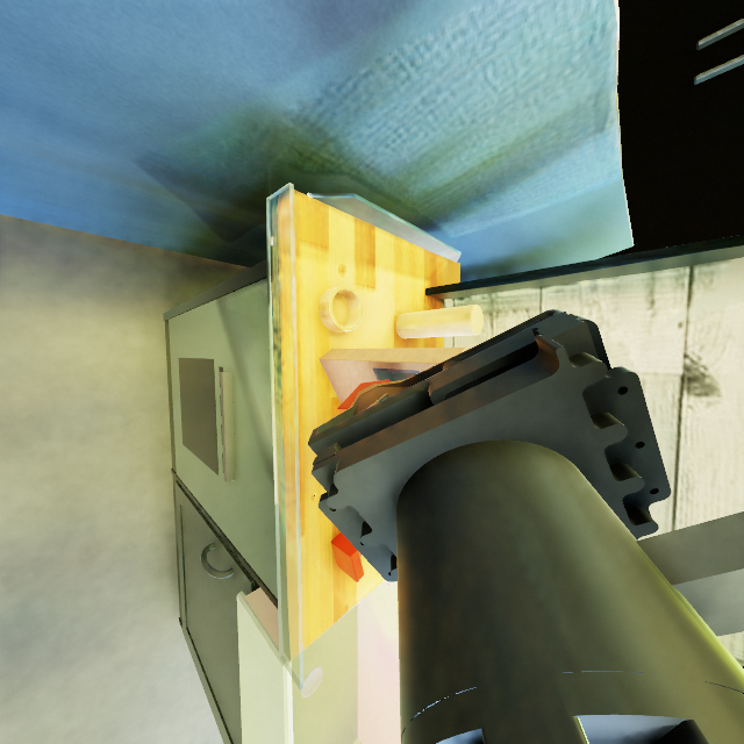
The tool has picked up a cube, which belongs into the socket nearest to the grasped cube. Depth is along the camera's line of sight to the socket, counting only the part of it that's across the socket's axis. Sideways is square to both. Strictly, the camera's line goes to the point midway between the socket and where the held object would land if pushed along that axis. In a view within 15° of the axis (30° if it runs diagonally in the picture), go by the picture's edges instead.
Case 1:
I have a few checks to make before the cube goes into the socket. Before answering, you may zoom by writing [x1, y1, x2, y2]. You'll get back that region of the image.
[320, 320, 450, 450]
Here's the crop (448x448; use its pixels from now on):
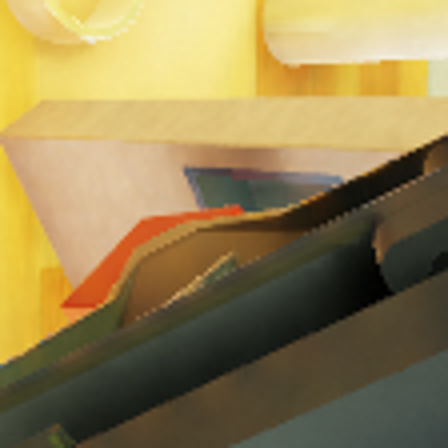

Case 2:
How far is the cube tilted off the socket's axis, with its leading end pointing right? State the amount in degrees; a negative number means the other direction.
-3

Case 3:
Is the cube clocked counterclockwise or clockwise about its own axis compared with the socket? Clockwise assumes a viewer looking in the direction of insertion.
Counterclockwise

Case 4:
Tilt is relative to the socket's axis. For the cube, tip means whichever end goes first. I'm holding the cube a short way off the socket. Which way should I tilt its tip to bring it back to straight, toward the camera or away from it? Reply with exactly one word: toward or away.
away

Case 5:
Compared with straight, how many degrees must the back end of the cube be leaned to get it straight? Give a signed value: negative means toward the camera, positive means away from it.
-3°

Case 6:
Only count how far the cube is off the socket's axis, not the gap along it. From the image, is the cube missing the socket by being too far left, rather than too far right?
Yes

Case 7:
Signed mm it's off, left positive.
6 mm

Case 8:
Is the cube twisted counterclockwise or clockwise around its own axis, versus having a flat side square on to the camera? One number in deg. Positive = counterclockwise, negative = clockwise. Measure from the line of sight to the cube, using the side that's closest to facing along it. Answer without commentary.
-28

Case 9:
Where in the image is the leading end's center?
[225, 265]

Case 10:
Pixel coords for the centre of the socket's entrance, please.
[284, 247]

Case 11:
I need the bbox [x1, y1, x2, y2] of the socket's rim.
[193, 175, 380, 322]

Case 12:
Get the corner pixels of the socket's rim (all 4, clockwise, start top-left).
[193, 175], [333, 185], [380, 322], [244, 298]

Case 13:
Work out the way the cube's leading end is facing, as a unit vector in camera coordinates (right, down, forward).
[0.58, -0.61, 0.54]

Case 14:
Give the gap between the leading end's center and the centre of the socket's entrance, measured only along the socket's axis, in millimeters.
11 mm

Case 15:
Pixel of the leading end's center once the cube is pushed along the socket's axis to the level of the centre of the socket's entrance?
[257, 232]

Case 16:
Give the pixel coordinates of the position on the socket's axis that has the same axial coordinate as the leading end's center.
[253, 280]
